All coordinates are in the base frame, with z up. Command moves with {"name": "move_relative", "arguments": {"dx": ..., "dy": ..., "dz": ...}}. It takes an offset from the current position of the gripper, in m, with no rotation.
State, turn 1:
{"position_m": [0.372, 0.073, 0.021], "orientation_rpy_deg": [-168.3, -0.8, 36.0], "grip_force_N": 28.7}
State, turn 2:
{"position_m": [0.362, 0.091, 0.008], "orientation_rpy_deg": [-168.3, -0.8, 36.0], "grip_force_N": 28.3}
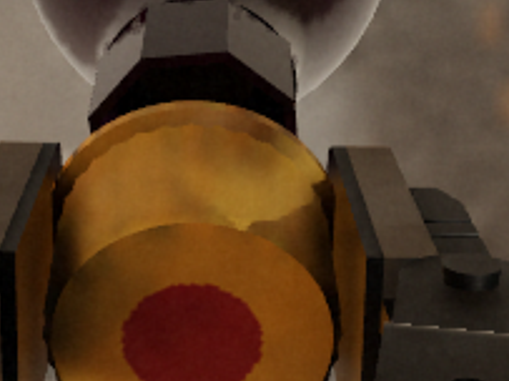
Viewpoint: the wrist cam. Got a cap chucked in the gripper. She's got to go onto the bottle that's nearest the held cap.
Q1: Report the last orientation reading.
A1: [-168.3, -0.8, 36.0]
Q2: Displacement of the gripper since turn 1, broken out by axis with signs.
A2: [-0.010, 0.018, -0.013]
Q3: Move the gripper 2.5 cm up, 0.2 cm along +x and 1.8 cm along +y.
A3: {"name": "move_relative", "arguments": {"dx": 0.002, "dy": 0.018, "dz": 0.025}}
